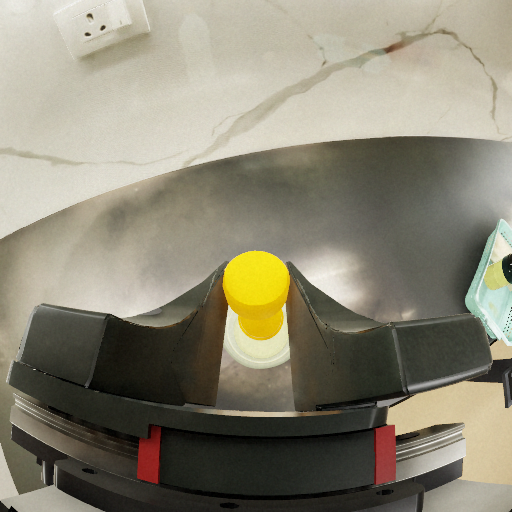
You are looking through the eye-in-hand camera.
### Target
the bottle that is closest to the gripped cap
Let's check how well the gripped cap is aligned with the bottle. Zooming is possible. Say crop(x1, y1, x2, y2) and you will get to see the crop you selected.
crop(200, 250, 310, 360)
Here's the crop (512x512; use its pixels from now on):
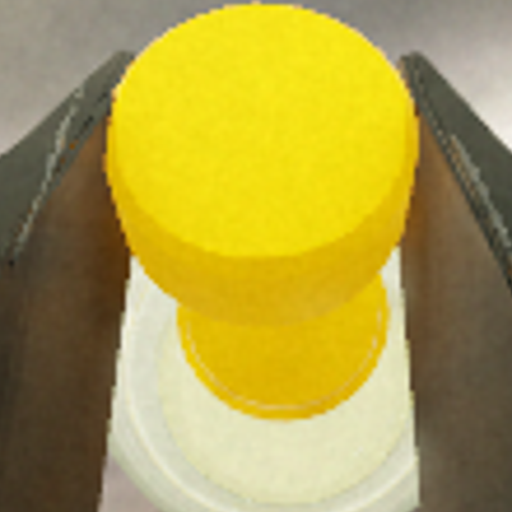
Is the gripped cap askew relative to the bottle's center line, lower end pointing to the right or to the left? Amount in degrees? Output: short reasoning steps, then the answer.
Lower end at (263, 193)
10 mm back along its center line: (261, 151)
If it were straight, that would be at (261, 173)
The difference has a component of 0.4 px to the left
At about 9.45 px/mm, that's 0.4 / 9.45 = 0.0 mm
Its upper end leans asin(0.0 / 10) = 0° that way
Answer: 0°
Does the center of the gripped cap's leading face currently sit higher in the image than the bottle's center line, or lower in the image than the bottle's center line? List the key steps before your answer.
Lower end at (263, 193), bottle at (283, 310)
Gap along the axis ≈ 33.1 mm
Pushed straight on, it lands at (267, 242)
Its miss has a component of 67.9 px toward the top of the picture
Scale that way ≈ 7.03 px/mm
Offset = 67.9 / 7.03 = 9.7 mm
Answer: Higher
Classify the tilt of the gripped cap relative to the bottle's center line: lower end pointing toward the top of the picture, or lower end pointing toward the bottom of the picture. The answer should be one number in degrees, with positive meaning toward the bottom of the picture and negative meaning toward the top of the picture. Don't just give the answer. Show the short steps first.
Lower end at (263, 193)
10 mm back along its center line: (261, 151)
If it were straight, that would be at (261, 173)
The difference has a component of 22.9 px toward the top of the picture
At about 9.17 px/mm, that's 22.9 / 9.17 = 2.5 mm
Its upper end leans asin(2.5 / 10) = 14° that way, so its lower end points toward the bottom of the picture
Answer: +14
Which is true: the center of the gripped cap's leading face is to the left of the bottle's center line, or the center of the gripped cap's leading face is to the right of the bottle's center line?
Left
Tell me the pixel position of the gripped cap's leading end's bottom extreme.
(262, 329)
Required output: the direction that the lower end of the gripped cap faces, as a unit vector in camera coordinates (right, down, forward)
[0.02, 0.57, 0.82]
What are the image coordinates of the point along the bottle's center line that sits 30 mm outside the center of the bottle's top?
(283, 281)
